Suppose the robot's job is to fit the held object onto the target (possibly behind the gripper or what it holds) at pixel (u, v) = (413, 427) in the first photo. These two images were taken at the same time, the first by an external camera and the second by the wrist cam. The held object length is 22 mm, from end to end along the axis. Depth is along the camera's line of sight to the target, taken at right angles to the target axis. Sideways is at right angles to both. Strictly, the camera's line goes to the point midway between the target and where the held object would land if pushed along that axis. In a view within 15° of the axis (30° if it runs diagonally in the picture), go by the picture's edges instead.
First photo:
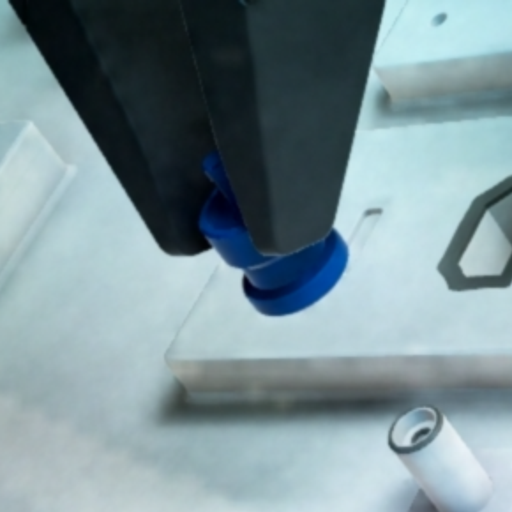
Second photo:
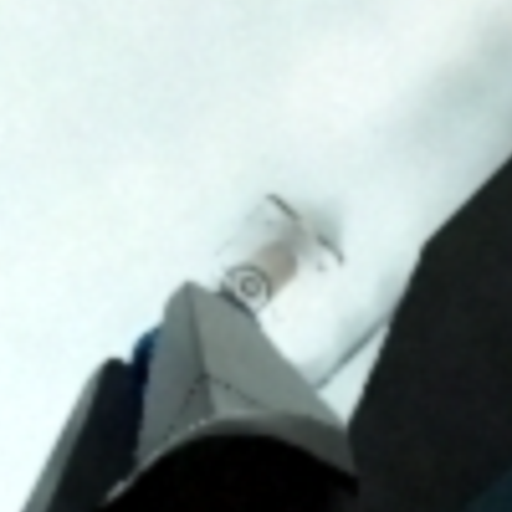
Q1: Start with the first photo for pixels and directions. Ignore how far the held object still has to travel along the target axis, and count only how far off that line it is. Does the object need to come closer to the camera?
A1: Yes.

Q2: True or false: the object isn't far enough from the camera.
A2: False

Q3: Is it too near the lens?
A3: No
